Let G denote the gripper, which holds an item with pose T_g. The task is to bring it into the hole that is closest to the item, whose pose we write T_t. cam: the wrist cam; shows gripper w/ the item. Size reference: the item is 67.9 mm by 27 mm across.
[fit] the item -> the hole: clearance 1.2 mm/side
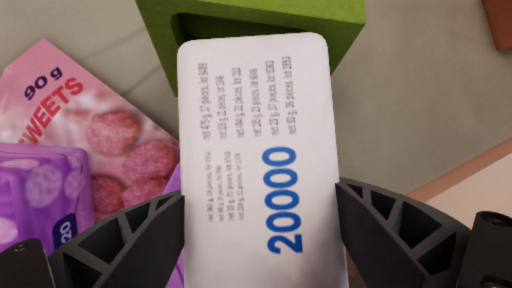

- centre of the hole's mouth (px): (241, 42)
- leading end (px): (251, 44)
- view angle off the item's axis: 64°
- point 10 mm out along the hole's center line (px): (239, 58)
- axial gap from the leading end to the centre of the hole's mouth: 8.4 mm
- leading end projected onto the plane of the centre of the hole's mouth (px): (253, 29)
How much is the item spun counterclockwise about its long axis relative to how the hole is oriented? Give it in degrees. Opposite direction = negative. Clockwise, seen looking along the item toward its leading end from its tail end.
7
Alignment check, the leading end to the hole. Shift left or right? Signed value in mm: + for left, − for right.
5.0
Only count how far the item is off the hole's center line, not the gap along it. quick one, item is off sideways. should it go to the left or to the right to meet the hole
to the left
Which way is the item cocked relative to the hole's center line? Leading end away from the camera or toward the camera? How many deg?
12° toward
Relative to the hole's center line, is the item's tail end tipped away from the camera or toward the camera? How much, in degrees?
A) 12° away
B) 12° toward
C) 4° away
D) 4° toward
A
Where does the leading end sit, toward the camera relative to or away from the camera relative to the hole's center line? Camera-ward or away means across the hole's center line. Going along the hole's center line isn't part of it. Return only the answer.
toward
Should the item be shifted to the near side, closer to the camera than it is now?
No
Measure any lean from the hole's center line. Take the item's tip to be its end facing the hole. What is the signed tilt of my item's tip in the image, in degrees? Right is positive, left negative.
-9°
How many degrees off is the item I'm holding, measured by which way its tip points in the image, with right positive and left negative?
-9°
